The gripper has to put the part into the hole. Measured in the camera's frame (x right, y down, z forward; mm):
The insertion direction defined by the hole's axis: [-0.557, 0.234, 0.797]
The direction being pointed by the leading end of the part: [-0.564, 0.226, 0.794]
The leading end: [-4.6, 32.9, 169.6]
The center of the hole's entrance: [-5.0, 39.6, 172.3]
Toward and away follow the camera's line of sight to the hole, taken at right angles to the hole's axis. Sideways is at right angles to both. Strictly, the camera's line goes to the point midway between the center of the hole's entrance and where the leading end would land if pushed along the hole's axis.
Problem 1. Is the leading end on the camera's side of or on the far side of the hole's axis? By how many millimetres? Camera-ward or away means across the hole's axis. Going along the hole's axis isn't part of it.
1 mm to the camera's side

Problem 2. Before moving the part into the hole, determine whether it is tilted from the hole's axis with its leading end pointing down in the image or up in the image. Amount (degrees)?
0.4 deg up

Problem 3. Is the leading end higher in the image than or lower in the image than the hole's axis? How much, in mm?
6 mm higher
